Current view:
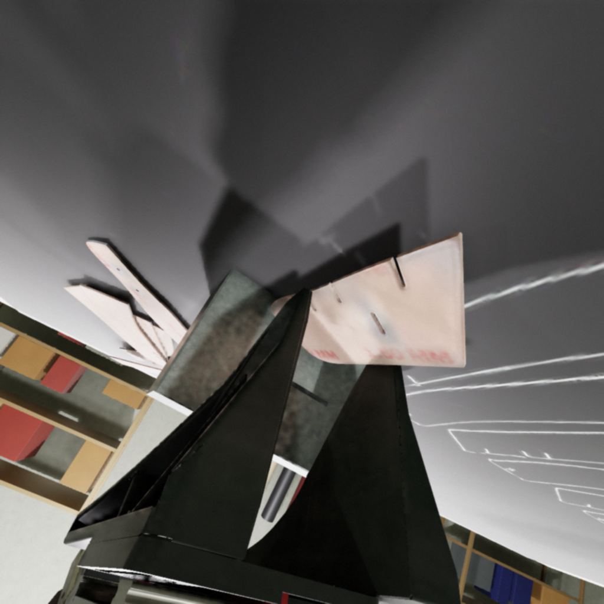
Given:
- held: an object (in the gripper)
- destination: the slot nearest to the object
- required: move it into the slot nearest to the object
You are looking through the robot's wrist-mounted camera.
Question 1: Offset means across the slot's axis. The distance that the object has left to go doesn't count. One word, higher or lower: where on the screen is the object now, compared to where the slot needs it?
higher

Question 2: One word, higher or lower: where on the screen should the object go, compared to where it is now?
lower

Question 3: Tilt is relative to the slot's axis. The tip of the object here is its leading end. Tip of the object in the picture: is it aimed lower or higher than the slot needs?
higher

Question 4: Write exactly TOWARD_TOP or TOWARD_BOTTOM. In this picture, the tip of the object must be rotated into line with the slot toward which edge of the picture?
TOWARD_BOTTOM

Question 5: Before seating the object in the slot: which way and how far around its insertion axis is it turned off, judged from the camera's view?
clockwise 12°

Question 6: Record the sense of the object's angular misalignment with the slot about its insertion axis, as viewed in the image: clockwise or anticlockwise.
clockwise

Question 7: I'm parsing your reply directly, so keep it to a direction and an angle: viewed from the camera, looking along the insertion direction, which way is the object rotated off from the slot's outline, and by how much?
clockwise 12°
